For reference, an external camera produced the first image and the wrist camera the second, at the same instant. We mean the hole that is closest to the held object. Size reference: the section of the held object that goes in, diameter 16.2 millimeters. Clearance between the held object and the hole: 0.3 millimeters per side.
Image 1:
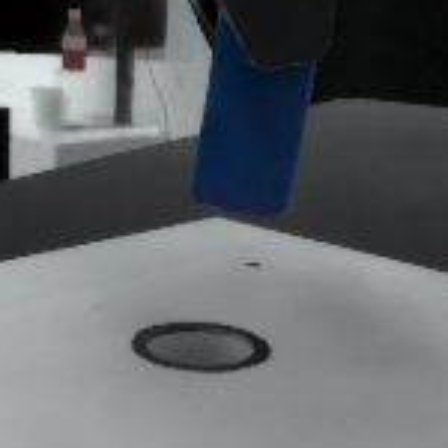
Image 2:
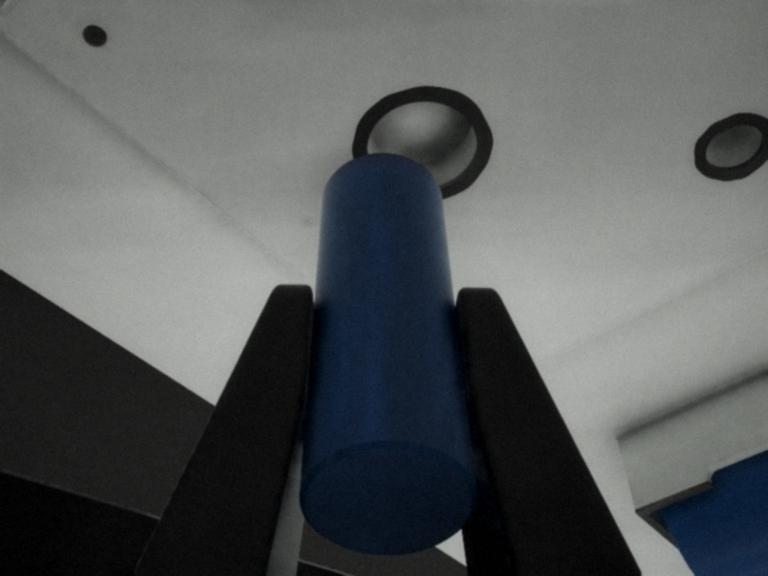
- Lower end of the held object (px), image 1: (239, 205)
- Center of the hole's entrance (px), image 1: (200, 345)
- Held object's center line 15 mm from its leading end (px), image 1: (255, 112)
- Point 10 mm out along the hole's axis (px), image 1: (204, 284)
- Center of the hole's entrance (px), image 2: (422, 148)
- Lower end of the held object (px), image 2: (382, 203)
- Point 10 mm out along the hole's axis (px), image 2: (425, 188)
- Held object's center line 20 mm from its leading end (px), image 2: (383, 296)
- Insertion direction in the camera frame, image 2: [-0.02, -0.70, 0.72]
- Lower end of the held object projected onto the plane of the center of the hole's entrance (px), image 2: (379, 115)
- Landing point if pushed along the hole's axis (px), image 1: (229, 330)

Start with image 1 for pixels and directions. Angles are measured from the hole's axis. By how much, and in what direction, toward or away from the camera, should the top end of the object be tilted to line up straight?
2° toward the camera

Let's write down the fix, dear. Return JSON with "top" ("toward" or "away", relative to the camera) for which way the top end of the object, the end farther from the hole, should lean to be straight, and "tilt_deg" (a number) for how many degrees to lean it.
{"top": "toward", "tilt_deg": 2}

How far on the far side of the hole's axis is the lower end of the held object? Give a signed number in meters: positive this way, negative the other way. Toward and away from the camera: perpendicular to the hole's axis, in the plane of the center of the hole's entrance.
0.0079

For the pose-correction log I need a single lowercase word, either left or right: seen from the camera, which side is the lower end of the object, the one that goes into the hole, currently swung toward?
left

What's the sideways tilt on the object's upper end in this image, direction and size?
Right, 6°

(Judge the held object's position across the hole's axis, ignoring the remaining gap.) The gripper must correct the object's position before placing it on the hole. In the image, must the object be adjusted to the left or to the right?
To the left
